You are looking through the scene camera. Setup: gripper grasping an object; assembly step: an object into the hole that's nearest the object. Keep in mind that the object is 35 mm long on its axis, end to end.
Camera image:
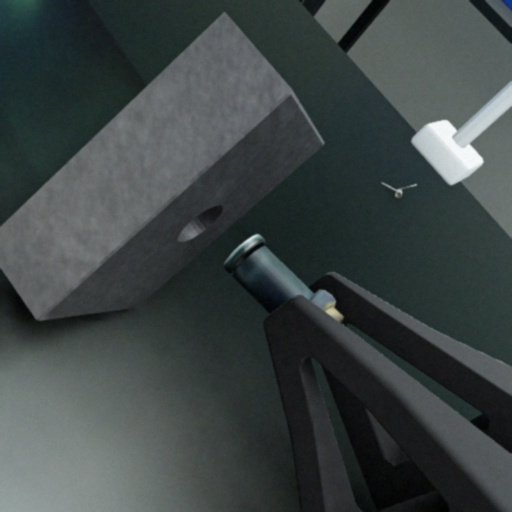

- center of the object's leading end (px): (241, 250)
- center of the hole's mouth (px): (200, 224)
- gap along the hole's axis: 13 mm
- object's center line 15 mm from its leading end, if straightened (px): (273, 291)
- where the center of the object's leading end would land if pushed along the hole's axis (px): (214, 216)
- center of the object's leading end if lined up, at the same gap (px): (228, 258)
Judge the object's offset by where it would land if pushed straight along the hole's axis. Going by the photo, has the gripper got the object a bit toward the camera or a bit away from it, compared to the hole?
A bit away from the camera, 2 mm.
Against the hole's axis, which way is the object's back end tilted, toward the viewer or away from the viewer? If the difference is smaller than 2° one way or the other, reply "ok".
ok
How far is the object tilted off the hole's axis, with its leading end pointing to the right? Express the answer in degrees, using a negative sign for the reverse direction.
-5
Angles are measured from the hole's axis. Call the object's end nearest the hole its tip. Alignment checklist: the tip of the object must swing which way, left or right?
right
